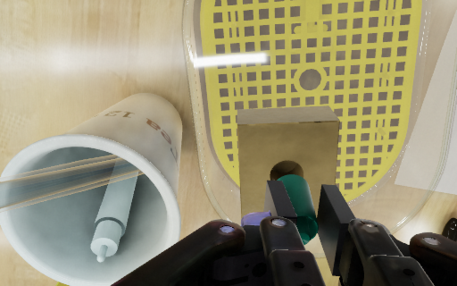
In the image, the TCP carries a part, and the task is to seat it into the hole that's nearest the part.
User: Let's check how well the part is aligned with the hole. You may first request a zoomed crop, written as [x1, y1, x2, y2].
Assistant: [170, 90, 360, 280]
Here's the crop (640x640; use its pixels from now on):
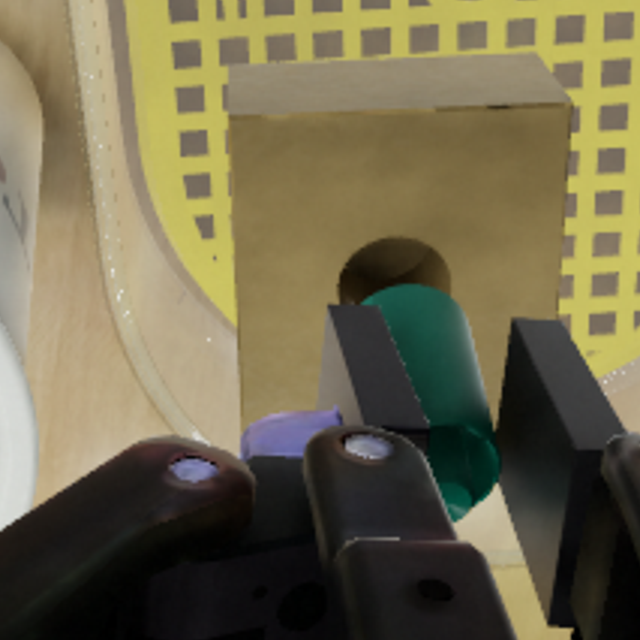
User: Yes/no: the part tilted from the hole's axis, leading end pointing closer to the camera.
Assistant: yes
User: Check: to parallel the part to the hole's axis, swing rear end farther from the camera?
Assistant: no
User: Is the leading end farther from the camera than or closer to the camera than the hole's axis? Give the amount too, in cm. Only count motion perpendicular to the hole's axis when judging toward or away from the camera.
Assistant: 0.7 cm closer
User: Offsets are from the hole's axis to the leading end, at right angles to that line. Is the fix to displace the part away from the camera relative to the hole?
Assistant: Yes
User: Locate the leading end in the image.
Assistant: (406,337)
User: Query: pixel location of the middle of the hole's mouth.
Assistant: (394,288)
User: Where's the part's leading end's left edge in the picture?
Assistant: (345,351)
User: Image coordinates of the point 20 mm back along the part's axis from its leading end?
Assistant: (426,421)
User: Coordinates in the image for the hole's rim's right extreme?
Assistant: (450,274)
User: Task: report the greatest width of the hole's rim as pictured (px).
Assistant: 114
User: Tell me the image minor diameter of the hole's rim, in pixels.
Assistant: 100
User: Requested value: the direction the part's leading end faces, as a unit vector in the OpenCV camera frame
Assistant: [0.02, -0.46, 0.89]
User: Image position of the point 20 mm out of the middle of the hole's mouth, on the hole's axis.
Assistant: (409,348)
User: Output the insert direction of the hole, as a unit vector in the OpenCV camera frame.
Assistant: [0.02, -0.40, 0.92]
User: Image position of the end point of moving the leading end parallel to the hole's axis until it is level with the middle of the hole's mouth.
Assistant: (384,251)
